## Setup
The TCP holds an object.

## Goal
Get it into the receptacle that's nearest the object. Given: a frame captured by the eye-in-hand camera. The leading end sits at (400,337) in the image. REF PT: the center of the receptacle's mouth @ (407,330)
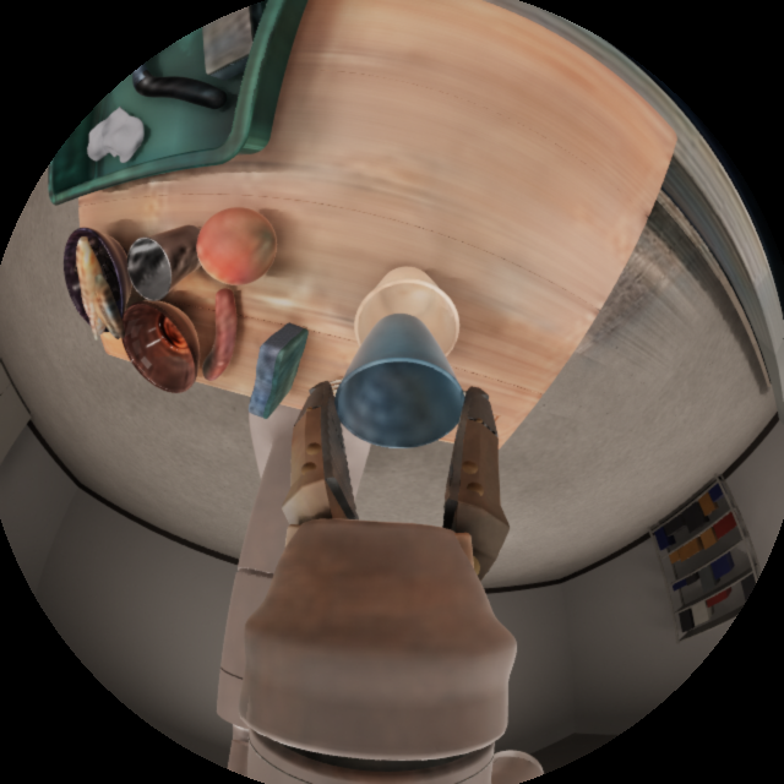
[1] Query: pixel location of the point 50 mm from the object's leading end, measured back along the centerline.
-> (399,376)
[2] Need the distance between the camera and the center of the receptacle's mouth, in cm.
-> 23.9 cm
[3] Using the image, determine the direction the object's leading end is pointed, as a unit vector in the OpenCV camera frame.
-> [0.03, -0.69, 0.72]
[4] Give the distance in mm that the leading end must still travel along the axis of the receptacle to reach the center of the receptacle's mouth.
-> 3.0 mm
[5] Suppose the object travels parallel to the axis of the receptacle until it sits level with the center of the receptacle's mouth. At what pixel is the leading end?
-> (400,335)
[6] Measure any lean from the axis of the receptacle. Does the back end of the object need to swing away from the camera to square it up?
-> No
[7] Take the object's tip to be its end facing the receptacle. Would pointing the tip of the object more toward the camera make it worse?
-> Yes
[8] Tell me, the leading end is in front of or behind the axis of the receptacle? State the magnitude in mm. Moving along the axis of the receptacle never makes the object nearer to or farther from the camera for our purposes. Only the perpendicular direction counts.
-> Behind, 5.1 mm
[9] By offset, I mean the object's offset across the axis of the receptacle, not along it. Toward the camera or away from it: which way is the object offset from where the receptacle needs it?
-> Away
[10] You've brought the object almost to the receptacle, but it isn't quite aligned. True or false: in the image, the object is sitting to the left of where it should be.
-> True
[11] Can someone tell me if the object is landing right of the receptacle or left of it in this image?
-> It's landing left of it.
